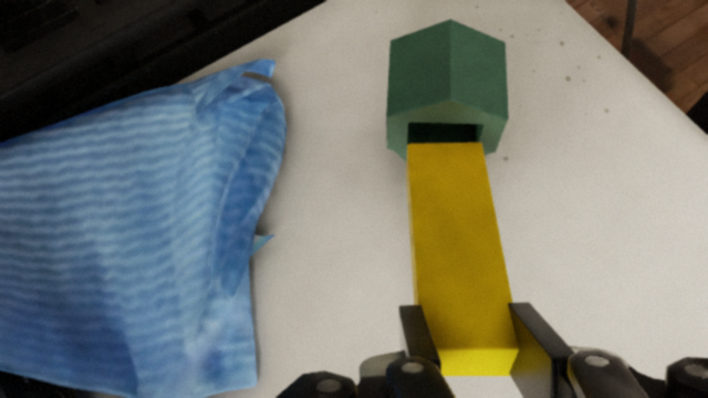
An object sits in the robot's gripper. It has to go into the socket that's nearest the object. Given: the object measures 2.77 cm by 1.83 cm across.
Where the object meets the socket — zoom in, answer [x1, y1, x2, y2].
[300, 18, 680, 398]
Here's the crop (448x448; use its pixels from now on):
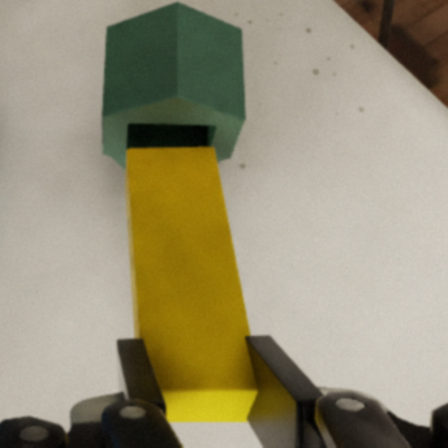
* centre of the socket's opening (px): x=169, y=138
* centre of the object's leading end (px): x=168, y=166
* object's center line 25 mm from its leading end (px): x=175, y=225
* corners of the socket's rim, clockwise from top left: x=127, y=123, x=217, y=125, x=208, y=153, x=126, y=150
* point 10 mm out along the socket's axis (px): x=169, y=165
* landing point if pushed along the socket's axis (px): x=168, y=133
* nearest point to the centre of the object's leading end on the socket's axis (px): x=169, y=171
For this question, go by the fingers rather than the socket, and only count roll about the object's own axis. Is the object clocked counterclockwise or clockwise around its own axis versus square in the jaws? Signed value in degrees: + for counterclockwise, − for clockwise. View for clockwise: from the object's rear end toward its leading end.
1
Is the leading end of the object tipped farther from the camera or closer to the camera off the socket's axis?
farther
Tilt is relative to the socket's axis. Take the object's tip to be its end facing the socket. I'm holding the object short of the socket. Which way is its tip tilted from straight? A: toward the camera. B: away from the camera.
B
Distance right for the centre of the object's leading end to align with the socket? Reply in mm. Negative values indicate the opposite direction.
0.4
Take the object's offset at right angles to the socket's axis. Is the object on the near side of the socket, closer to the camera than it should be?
Yes
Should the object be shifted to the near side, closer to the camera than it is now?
No
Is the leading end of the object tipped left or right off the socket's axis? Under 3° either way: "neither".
left
